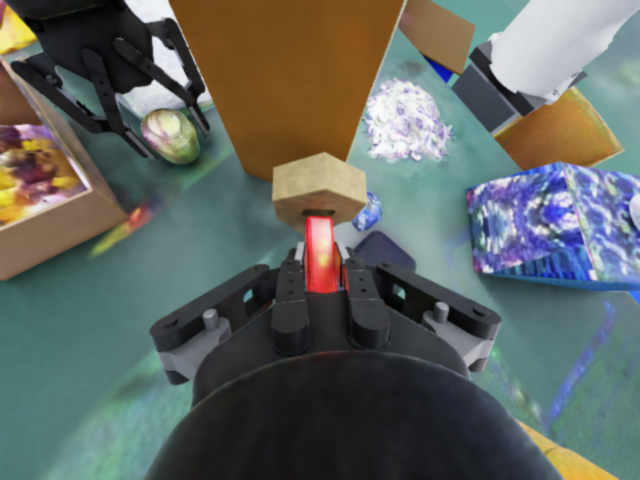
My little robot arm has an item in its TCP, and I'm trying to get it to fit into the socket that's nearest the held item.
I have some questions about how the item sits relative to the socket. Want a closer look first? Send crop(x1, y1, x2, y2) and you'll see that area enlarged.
crop(260, 160, 380, 280)
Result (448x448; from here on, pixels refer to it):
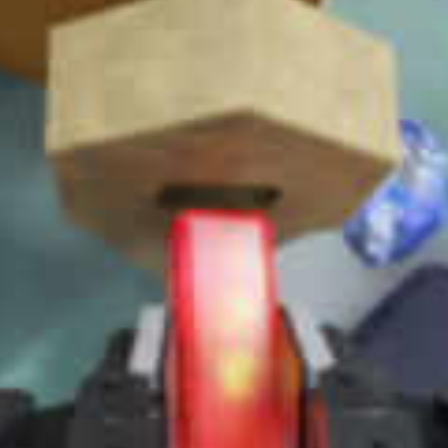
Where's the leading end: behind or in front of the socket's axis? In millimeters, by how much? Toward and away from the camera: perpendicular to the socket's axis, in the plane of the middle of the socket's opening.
Unclear from this view: probably between 3.0 mm in front and 7.0 mm behind. I'd look again from closer, or from another side.
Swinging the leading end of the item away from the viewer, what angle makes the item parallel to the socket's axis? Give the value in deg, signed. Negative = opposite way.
-1
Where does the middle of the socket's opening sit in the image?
(217, 197)
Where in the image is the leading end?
(219, 214)
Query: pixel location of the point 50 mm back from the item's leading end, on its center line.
(228, 421)
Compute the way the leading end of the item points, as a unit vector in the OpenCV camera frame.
[-0.04, -0.97, 0.25]
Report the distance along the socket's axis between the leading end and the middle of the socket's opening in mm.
2.5 mm
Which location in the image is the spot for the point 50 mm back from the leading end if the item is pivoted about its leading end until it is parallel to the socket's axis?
(225, 422)
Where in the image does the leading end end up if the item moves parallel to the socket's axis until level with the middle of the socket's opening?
(218, 204)
